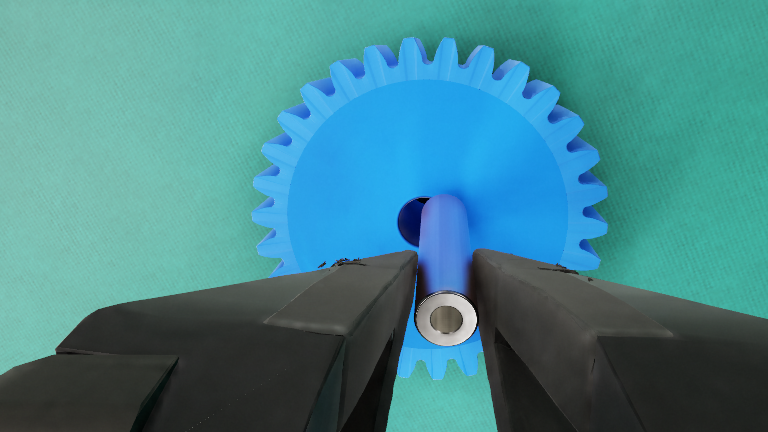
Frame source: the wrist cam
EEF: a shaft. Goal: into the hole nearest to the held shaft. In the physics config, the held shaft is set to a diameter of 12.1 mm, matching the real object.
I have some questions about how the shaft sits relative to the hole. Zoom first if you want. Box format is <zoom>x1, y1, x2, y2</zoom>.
<zoom>370, 150, 520, 300</zoom>
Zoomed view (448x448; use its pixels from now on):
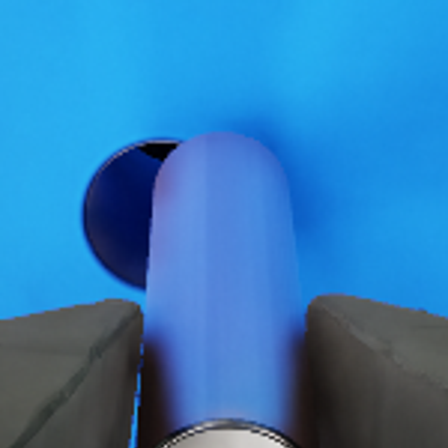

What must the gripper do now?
Tilt the shaft's tail end 6° nearer to the camera, pivoting on its leading end. Move the shaft 5 mm to the left and 3 mm further from the camera. Then push it straight in.

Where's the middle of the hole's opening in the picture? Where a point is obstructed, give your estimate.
[162, 217]

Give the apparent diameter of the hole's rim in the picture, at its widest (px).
152

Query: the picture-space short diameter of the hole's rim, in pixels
145

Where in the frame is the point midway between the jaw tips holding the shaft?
[225, 363]

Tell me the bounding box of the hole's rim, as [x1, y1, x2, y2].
[86, 143, 238, 289]

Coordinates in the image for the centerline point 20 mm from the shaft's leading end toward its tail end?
[223, 285]

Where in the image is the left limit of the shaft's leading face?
[154, 188]

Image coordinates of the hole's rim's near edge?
[168, 143]

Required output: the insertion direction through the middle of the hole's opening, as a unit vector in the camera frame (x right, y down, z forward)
[0.11, -0.27, 0.96]

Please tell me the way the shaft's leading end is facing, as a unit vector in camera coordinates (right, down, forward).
[0.09, -0.37, 0.93]

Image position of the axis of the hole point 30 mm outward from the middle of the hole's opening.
[146, 330]

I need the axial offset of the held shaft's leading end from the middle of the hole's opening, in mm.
2

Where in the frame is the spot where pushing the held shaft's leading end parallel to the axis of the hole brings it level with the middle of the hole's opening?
[221, 188]

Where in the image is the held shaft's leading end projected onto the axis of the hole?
[161, 223]
